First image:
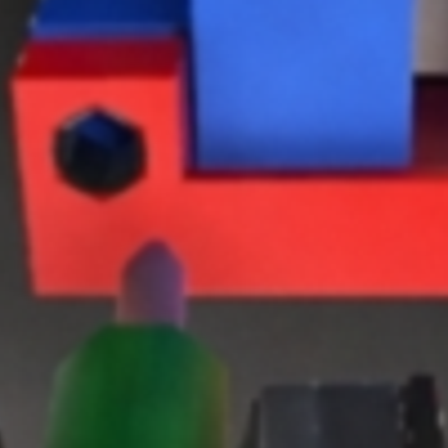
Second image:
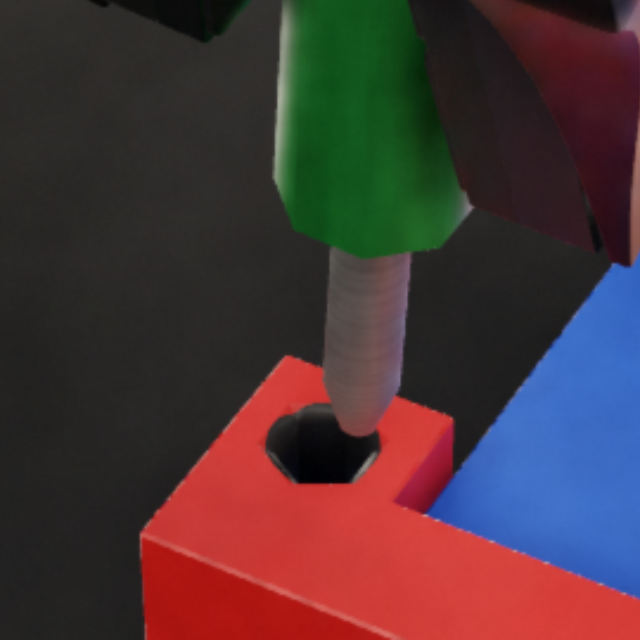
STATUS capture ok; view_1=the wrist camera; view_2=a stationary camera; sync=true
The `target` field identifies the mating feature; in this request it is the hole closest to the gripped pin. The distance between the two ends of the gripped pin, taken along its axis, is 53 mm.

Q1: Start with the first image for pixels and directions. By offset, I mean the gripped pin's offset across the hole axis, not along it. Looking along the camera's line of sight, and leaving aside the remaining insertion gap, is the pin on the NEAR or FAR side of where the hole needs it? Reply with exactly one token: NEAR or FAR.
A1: FAR

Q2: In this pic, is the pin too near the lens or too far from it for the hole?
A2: Too far

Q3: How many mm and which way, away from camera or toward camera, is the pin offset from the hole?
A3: 3.7 mm away from the camera.

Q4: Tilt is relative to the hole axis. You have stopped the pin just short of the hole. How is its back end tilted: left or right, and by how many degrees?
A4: Right, 3°

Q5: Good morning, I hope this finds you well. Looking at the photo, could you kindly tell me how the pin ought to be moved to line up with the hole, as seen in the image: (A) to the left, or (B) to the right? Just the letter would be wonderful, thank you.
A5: A
